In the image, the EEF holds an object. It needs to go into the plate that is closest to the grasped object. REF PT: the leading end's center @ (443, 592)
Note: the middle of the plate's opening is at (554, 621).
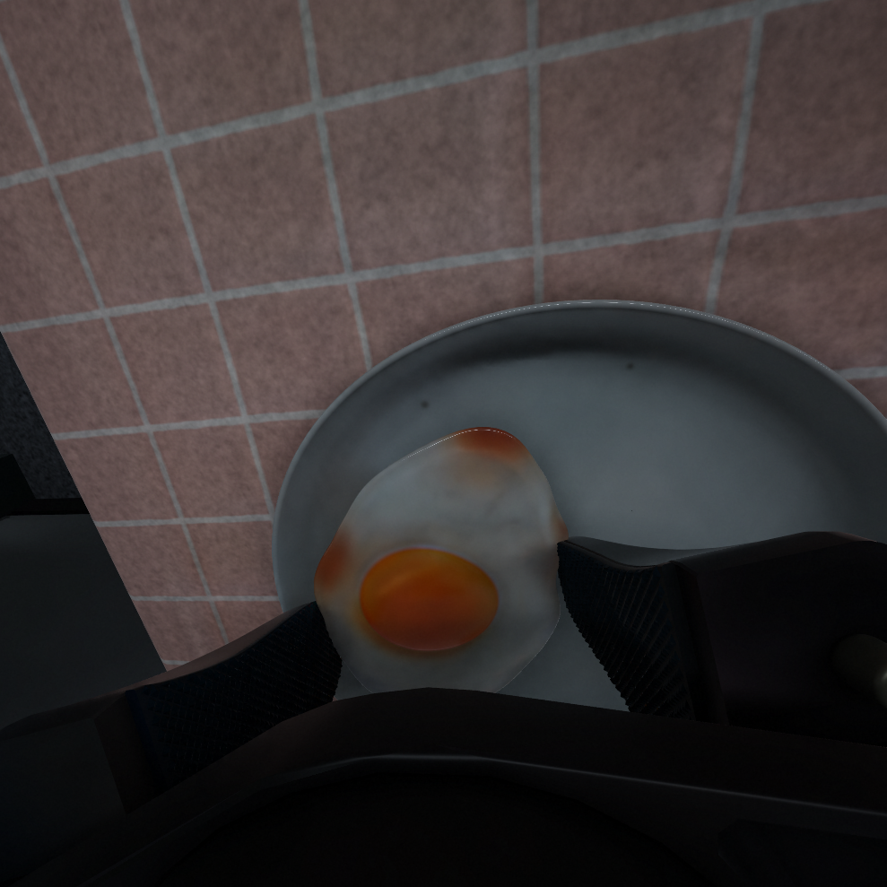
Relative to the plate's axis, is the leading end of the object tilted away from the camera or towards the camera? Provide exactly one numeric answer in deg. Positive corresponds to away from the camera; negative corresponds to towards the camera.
1
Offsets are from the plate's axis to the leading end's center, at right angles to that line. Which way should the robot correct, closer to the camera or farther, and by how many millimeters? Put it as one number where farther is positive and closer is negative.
+15.3 mm
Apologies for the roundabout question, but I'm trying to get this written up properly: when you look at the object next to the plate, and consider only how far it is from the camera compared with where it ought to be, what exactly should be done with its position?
Move it farther from the camera
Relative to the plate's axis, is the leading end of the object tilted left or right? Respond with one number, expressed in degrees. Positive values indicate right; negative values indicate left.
-13
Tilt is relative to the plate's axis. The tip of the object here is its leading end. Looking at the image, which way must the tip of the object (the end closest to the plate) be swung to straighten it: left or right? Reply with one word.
right
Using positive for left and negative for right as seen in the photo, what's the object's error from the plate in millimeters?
+31.9 mm
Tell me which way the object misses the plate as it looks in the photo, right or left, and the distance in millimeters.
Left, 31.9 millimeters
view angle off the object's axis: 41°
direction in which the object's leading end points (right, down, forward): [-0.05, -0.38, 0.92]
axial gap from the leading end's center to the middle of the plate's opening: 8.6 mm
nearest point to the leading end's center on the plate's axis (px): (557, 644)
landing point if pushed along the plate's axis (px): (447, 571)
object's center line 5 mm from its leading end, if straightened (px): (441, 604)
